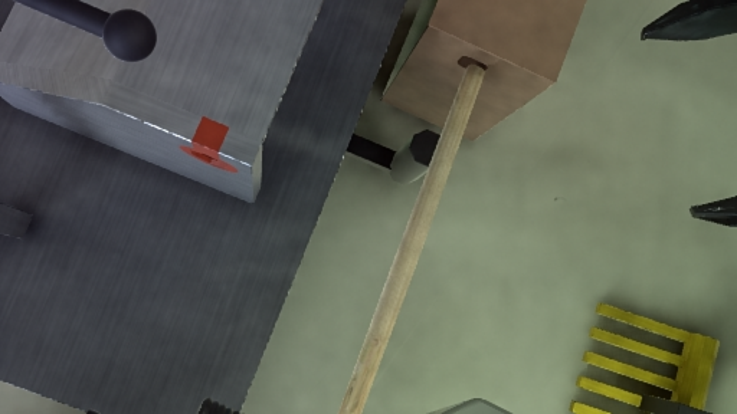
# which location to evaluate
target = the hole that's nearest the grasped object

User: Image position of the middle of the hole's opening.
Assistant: (472, 64)

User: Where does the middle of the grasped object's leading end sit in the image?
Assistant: (474, 71)

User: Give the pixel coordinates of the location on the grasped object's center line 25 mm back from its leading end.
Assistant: (460, 112)

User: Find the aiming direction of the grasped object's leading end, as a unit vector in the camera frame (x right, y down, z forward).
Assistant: [0.32, -0.76, 0.56]

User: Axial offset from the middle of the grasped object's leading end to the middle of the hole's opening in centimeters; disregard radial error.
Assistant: 0.39 cm

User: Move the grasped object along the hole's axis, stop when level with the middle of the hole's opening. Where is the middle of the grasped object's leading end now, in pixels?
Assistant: (478, 63)

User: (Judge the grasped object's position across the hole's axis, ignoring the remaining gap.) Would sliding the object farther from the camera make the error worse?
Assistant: No

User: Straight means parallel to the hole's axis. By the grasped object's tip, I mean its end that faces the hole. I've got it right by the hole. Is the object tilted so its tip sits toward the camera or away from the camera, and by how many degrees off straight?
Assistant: Tip away from the camera, 24.2°

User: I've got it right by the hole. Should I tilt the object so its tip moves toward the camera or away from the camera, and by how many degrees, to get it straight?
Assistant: Tip toward the camera, 24.2°

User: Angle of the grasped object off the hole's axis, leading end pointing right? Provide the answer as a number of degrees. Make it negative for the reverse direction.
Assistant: -0.9
